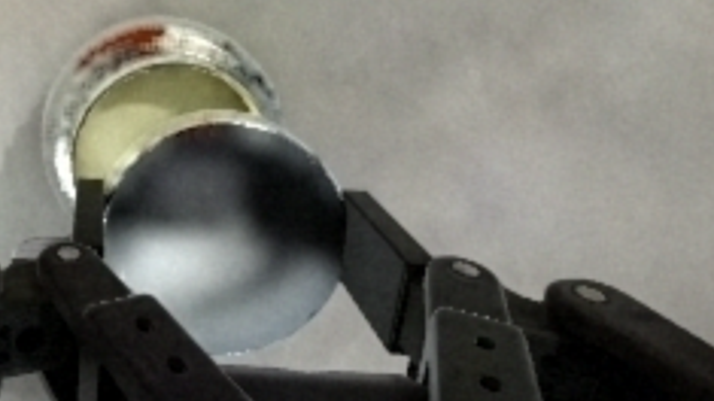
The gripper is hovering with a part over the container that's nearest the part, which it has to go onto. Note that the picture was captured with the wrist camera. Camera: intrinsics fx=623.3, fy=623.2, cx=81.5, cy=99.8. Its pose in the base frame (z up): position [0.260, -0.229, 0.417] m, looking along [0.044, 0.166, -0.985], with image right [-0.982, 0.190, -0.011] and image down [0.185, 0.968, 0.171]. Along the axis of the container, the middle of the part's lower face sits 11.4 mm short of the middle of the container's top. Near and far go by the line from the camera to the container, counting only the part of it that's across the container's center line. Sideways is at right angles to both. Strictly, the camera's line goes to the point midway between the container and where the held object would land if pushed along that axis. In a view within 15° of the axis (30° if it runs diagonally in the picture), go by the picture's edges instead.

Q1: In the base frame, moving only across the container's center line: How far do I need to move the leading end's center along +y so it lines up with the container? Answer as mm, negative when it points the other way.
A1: -14.9
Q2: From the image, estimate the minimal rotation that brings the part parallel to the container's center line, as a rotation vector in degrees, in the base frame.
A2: [1, -1, 0]
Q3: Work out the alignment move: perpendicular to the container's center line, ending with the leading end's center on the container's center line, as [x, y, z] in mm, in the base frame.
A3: [7.1, -14.9, 0.0]
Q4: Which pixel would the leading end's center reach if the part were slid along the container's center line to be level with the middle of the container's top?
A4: (206, 209)
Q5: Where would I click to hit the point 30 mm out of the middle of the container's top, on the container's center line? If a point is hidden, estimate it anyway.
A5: (190, 198)
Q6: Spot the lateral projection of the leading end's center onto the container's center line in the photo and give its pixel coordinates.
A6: (179, 176)
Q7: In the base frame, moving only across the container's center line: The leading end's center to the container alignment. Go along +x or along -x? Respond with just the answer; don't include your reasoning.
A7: +x
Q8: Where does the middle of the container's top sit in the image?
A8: (173, 164)
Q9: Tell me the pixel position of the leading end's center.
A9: (214, 223)
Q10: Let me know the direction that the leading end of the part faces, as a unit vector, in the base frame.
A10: [-0.02, -0.01, -1.00]
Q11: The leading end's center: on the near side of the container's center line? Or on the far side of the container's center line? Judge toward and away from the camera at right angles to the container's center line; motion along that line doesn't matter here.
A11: Far side
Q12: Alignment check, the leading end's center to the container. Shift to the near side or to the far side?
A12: Near side
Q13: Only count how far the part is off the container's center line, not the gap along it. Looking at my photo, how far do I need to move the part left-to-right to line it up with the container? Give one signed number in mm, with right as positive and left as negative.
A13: -2.5 mm
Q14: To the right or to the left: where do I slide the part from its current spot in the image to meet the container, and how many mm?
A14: To the left, 2.5 mm
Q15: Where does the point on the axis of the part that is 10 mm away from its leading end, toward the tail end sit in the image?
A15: (221, 238)
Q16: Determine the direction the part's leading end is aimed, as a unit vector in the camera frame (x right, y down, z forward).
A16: [0.03, -0.18, 0.98]
